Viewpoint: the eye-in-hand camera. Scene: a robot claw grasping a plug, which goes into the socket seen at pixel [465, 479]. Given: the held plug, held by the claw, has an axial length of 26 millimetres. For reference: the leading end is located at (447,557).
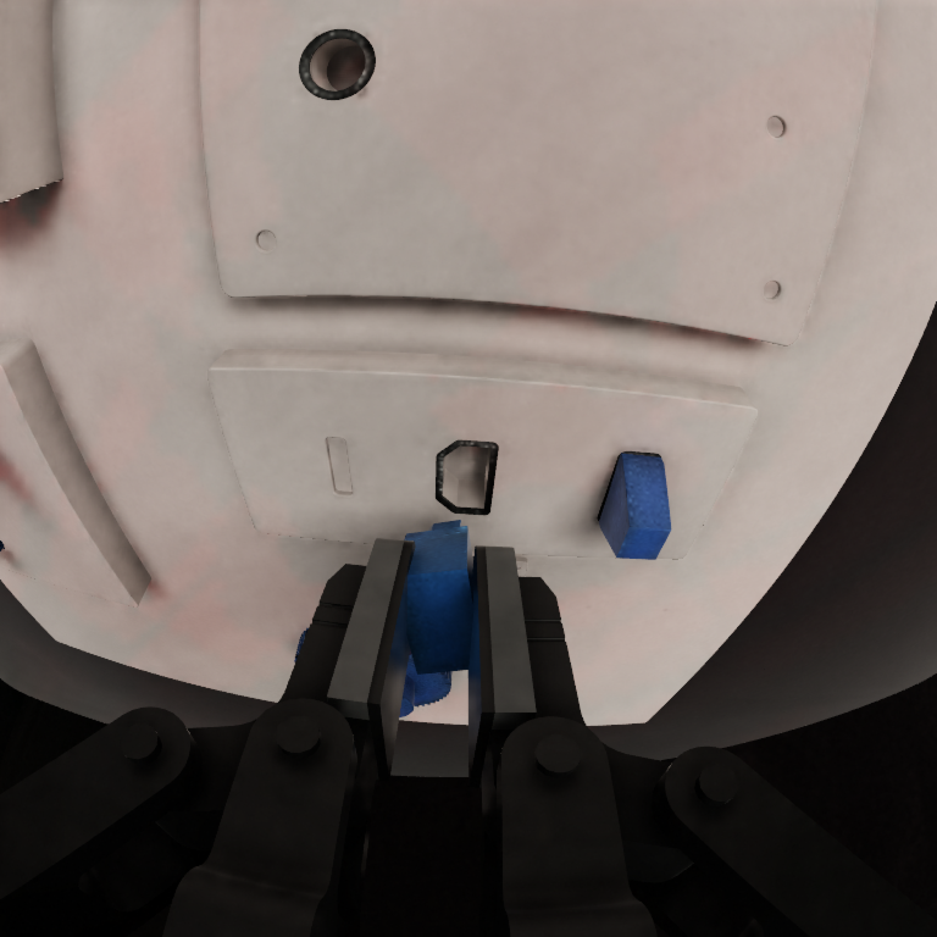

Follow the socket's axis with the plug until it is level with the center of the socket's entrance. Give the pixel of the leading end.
(451,519)

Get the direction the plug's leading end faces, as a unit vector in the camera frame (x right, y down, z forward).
[0.00, -0.28, 0.96]

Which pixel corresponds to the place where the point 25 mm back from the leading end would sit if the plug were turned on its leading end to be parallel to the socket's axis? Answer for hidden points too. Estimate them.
(439,659)

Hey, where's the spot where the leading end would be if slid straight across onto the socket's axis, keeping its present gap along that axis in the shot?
(462,517)

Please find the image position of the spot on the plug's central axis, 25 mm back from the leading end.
(441,620)

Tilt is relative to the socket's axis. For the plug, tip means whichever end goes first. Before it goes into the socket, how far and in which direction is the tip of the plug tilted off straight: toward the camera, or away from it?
25° away from the camera

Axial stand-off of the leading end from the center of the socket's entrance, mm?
11.4 mm

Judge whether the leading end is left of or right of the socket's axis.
left

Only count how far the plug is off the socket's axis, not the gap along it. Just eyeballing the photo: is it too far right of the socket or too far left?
It's too far left.

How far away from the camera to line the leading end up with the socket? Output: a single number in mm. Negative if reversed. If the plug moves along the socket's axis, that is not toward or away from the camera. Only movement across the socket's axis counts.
-12.9

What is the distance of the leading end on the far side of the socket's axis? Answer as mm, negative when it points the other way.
12.9
